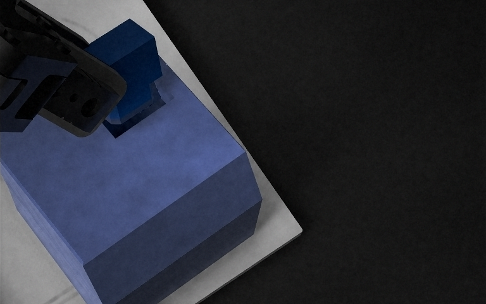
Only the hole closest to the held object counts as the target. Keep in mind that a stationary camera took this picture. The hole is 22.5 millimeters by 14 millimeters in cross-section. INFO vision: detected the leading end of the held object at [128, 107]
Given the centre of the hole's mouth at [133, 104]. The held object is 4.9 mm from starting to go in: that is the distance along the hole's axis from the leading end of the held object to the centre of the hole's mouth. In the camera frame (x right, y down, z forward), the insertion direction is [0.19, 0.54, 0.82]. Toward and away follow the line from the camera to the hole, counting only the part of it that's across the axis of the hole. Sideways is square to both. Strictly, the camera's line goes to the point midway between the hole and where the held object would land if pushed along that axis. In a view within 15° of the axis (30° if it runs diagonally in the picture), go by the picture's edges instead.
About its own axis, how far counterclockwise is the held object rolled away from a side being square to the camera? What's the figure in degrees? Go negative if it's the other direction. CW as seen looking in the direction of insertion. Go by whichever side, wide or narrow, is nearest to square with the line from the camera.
29

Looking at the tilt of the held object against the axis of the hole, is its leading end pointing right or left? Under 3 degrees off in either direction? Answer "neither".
Left

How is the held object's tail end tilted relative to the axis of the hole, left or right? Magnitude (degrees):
7 degrees right

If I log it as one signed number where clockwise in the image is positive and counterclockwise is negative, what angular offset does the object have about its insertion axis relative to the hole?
-7°

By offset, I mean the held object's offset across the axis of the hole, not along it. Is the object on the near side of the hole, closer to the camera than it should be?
Yes

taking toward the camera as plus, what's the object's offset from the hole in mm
+4.3 mm

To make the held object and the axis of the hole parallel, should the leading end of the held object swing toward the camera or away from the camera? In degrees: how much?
10 degrees away

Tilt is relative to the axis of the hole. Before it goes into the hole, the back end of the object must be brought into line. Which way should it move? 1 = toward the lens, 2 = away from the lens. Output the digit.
1

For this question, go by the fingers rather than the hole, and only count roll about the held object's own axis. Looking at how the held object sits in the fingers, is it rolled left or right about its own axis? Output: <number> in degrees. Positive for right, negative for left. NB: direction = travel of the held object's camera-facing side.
7
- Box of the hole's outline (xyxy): [91, 70, 174, 138]
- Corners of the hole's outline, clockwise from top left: [91, 110], [150, 70], [174, 97], [115, 138]
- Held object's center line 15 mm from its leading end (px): [120, 71]
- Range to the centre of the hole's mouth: 61.4 cm
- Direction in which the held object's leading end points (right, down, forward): [0.12, 0.70, 0.70]
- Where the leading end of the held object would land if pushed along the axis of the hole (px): [132, 116]
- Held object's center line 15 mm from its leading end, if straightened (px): [117, 79]
